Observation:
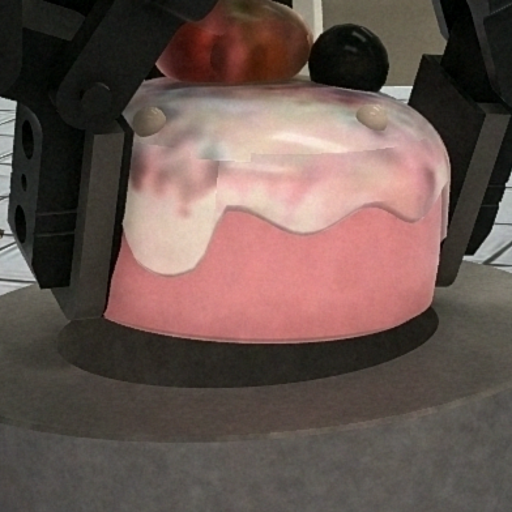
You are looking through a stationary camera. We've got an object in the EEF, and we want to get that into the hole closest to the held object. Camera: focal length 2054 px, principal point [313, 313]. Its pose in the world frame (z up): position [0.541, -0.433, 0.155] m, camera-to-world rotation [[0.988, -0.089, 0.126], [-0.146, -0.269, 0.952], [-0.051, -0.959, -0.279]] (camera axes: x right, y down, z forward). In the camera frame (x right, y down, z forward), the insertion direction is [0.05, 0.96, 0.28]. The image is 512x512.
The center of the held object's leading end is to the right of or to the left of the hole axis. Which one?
Right

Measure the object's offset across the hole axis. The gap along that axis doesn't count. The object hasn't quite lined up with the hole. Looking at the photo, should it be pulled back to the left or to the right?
It should be pulled back to the left.

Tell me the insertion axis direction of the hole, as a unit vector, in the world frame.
[0.00, 0.00, -1.00]

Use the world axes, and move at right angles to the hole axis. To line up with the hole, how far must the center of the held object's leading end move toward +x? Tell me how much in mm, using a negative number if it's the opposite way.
-0.5

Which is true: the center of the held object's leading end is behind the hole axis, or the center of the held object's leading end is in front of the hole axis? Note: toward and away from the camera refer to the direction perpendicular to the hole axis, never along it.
In front

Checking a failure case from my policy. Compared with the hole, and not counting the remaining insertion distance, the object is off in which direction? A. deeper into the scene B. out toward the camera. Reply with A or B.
B

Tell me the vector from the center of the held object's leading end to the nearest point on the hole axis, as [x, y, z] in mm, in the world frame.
[-0.5, 5.0, 0.0]

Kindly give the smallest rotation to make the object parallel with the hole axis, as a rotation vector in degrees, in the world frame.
[1, -5, 0]

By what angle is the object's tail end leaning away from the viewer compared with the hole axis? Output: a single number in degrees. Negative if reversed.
1

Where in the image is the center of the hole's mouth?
[247, 327]

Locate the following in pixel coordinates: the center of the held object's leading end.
[251, 300]

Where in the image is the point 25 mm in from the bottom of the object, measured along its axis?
[255, 161]

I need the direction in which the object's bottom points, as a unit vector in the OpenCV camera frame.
[-0.04, 0.97, 0.25]

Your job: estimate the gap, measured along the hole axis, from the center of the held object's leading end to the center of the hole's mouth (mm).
6.4

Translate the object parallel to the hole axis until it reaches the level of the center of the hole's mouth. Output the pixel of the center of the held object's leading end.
[253, 334]

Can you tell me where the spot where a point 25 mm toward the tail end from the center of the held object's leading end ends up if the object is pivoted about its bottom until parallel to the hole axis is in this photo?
[242, 161]

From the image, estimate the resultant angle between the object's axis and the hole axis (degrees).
5
